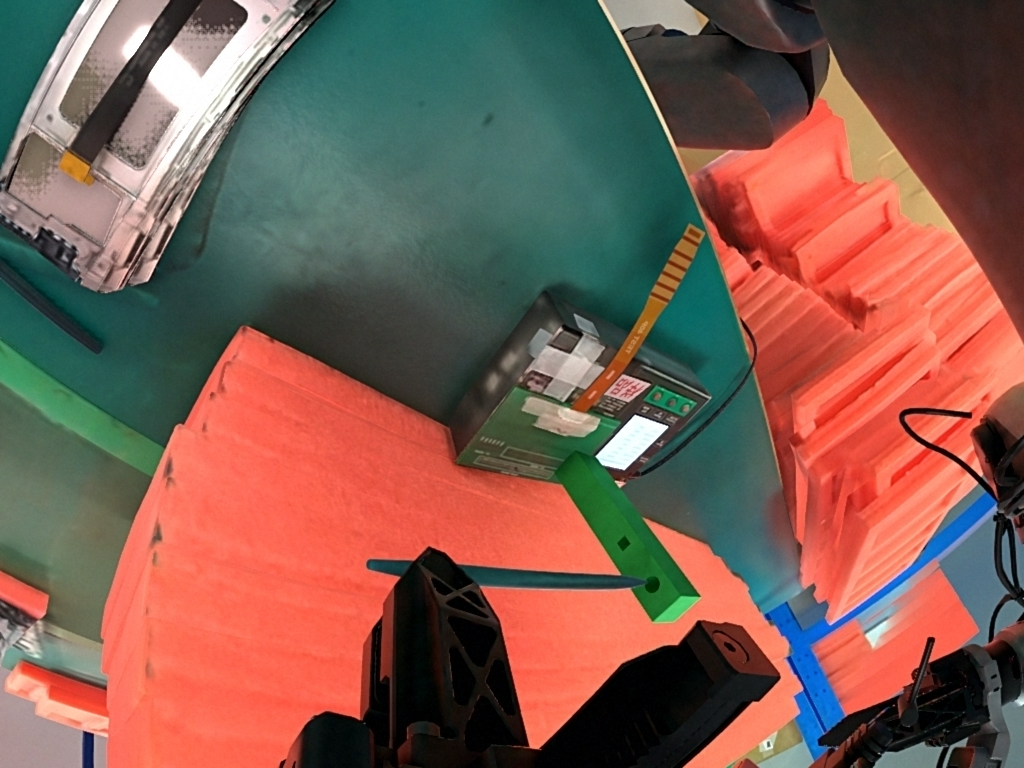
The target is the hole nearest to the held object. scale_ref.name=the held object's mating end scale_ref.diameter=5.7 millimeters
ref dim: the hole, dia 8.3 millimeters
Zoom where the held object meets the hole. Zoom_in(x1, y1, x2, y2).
zoom_in(600, 530, 700, 630)
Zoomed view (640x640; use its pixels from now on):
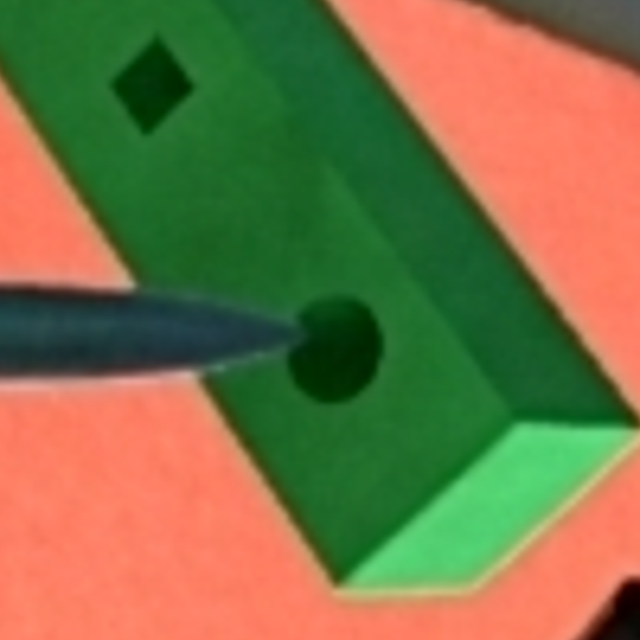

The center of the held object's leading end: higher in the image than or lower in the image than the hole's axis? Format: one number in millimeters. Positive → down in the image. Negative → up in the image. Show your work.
Leading end at [295, 334], hole at [333, 348]
Gap along the axis ≈ 5.0 mm
Pushed straight in, it lands at [331, 338]
Its miss has a component of 10.3 px up in the image
Scale that way ≈ 13.6 px/mm
Offset = 10.3 / 13.6 = 0.8 mm
Answer: -0.8

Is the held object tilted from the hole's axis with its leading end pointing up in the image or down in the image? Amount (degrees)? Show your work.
Leading end at [295, 334]
30 mm back along its center line: [42, 333]
If it were straight, that would be at [47, 310]
The difference has a component of 23.5 px down in the image
At about 15.32 px/mm, that's 23.5 / 15.32 = 1.5 mm
Its tail end leans asin(1.5 / 30) = 3° that way, so its leading end points up in the image
Answer: 3° up
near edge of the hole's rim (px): [382, 352]
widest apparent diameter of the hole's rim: 112 px
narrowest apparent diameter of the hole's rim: 95 px
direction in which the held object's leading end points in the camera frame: [0.74, 0.30, 0.61]
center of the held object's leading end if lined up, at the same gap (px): [297, 345]
